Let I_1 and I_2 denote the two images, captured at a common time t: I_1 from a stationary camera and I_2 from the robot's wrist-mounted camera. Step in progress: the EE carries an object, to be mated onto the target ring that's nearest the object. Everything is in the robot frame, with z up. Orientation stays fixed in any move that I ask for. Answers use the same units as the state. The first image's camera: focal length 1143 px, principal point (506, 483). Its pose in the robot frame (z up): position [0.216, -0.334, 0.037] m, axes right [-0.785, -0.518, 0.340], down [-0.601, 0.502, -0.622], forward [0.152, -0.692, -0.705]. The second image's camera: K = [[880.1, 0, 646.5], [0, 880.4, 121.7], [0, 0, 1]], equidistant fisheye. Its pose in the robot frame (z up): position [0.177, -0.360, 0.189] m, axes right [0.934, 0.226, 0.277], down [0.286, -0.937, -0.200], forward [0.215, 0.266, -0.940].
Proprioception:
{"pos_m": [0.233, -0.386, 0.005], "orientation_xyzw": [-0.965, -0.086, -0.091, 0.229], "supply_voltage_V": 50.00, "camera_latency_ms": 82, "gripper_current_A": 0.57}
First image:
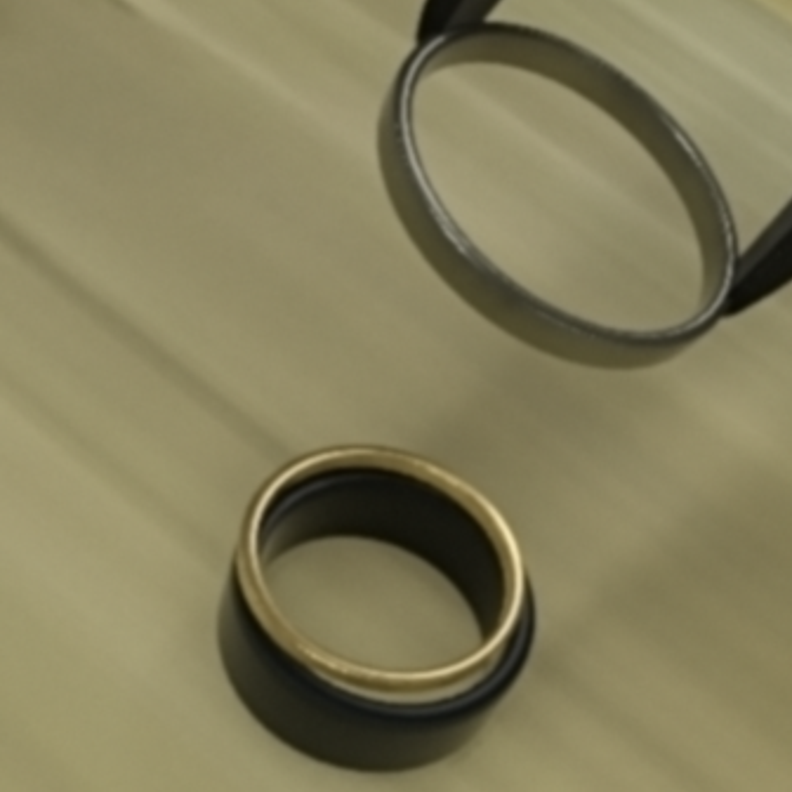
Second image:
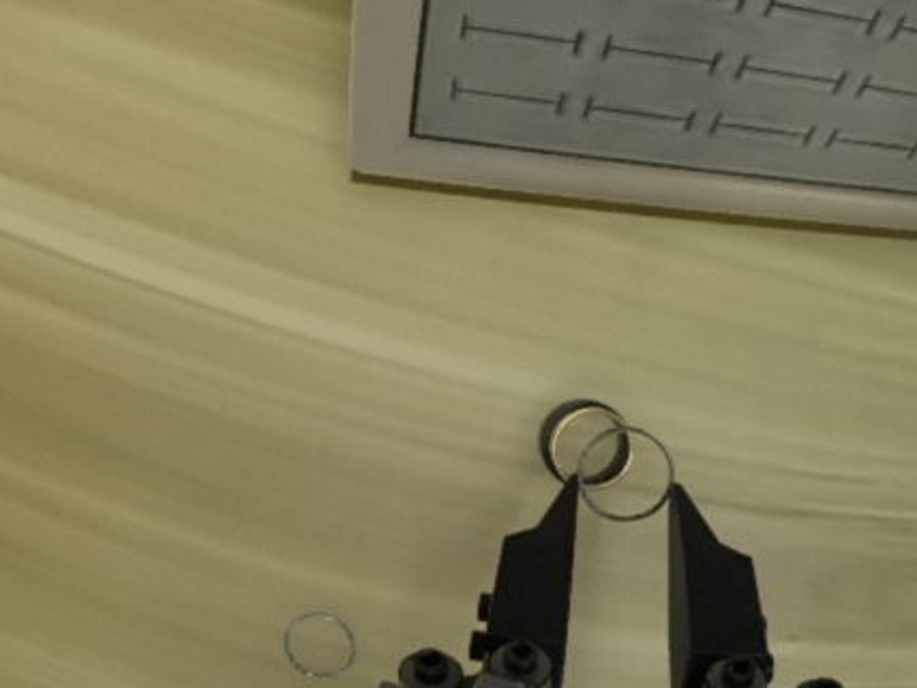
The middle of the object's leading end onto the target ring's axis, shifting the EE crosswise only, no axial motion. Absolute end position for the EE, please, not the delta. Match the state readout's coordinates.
[0.233, -0.386, 0.005]
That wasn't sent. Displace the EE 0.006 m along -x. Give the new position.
[0.227, -0.386, 0.005]
